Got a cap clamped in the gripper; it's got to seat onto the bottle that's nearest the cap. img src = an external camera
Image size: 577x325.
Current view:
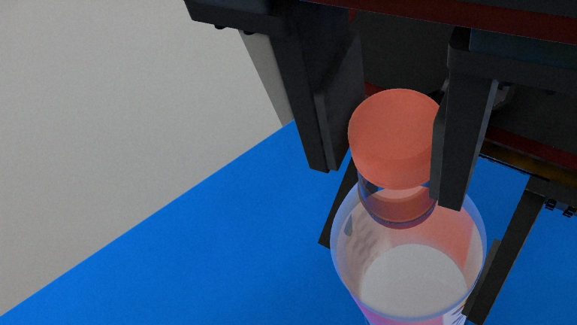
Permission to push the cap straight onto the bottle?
Not yet. Tilt the cap's top 2.1° left and 2.0° towards the camera, pivoting on its leading end. Shift the cap 2 mm left and 3 mm towards the camera. Then guide it straight on.
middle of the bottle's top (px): [395, 167]
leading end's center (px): [398, 150]
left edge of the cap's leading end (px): [352, 156]
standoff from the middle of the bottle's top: 5 mm
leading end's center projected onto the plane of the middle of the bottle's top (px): [399, 157]
